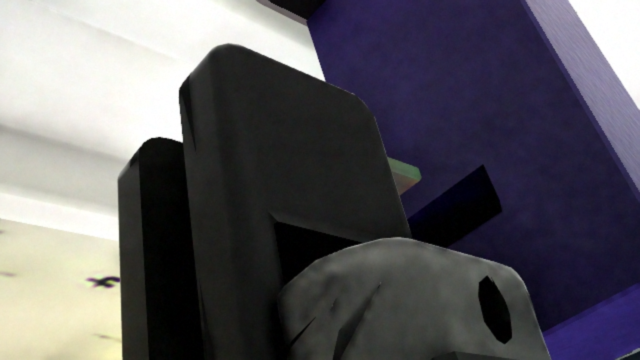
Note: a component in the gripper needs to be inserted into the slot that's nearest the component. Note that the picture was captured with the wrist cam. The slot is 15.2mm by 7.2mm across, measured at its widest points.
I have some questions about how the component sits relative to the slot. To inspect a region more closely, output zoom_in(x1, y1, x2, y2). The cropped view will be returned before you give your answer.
zoom_in(300, 60, 560, 320)
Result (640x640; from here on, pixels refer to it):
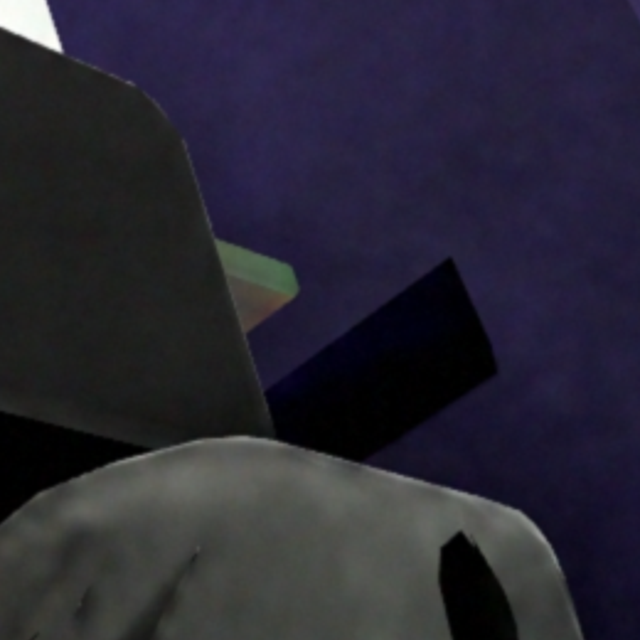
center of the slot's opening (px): [367, 386]
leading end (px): [231, 329]
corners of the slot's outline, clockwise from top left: [248, 402], [450, 255], [502, 368], [287, 511]
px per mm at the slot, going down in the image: 18.4
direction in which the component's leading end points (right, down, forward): [0.74, 0.22, 0.63]
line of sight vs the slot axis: 38.8°
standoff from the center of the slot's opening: 5.0 mm
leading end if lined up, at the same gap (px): [308, 368]
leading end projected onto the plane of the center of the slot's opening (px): [289, 348]

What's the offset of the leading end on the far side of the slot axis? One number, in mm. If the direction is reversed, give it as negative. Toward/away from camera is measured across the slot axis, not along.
+6.1

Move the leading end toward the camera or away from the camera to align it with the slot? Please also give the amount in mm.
6.1 mm toward

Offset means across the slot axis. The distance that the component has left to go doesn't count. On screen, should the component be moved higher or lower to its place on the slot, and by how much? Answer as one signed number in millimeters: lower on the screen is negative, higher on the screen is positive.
-0.8 mm

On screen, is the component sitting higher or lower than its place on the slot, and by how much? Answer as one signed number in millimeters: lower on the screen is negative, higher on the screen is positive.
+0.8 mm
